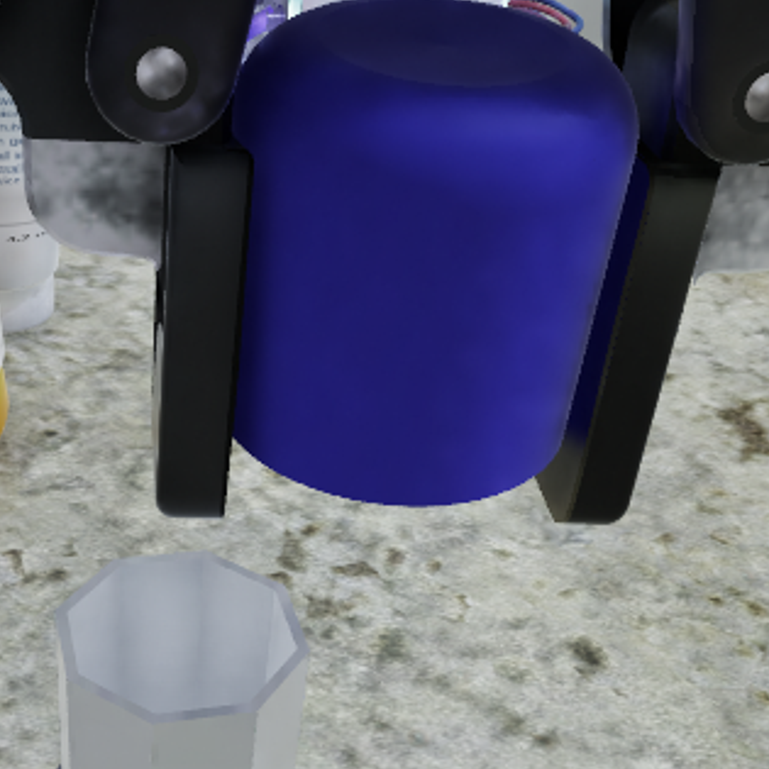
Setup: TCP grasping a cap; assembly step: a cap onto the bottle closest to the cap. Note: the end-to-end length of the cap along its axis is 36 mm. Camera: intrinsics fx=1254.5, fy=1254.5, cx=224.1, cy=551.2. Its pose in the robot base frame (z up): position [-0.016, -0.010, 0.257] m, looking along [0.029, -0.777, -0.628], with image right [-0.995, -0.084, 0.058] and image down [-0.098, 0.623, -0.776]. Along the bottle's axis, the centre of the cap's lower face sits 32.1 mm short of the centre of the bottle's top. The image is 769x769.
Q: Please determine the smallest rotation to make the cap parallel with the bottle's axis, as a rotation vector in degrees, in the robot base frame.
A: [2, -1, 0]
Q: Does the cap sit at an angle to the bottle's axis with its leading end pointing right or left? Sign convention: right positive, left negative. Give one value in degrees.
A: +1
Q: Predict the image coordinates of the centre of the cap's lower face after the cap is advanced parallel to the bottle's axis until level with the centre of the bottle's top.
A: [350, 627]
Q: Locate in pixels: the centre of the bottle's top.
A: [180, 629]
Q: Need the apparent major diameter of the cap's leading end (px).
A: 352 px
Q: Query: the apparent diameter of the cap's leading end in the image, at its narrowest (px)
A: 193 px
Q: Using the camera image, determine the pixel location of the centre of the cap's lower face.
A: [387, 397]
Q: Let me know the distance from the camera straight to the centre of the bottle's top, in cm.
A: 14.8 cm
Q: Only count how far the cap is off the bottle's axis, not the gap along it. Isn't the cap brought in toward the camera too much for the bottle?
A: No
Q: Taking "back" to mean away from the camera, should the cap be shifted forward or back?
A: forward
